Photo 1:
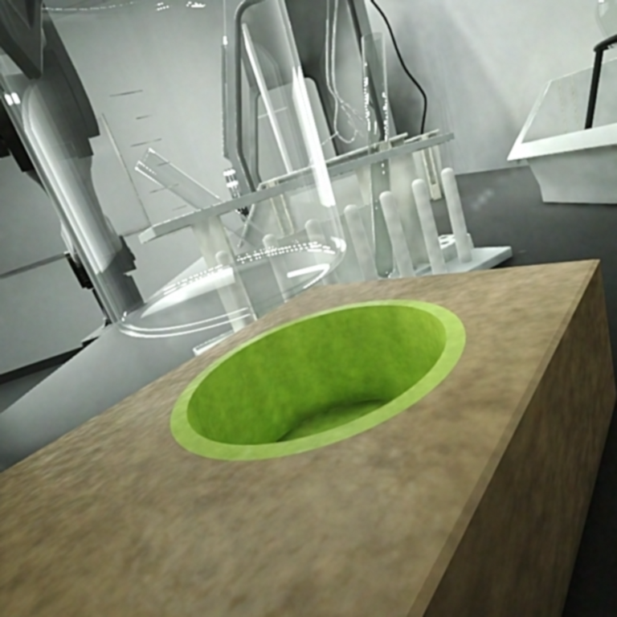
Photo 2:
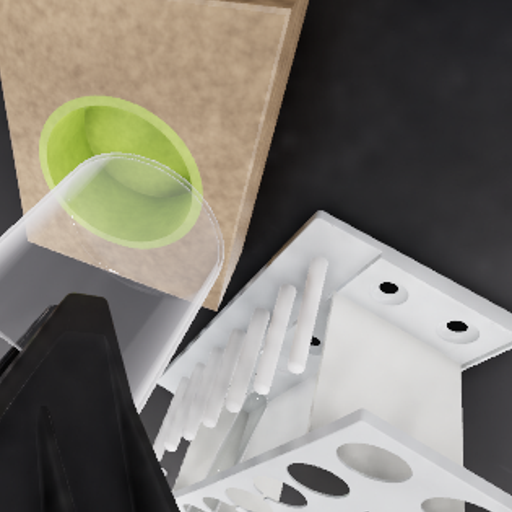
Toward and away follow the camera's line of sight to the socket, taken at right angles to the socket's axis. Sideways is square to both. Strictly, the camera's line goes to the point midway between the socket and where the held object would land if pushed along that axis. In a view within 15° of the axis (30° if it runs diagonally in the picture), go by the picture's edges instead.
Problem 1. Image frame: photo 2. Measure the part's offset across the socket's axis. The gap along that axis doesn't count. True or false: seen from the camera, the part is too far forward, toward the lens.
True

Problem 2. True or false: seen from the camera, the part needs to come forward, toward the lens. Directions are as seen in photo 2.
False

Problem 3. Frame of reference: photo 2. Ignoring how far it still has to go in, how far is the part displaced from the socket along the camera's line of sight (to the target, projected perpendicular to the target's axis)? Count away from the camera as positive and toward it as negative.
-9.5 mm

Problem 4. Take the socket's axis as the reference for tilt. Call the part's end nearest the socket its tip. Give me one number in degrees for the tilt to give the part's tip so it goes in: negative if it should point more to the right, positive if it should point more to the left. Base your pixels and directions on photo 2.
+4°

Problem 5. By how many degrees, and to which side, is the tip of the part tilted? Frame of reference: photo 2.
4° to the right

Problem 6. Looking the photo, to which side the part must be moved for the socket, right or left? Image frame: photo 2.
Left

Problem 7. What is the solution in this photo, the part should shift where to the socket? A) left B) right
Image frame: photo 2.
A

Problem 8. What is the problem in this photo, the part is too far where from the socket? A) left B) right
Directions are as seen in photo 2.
B
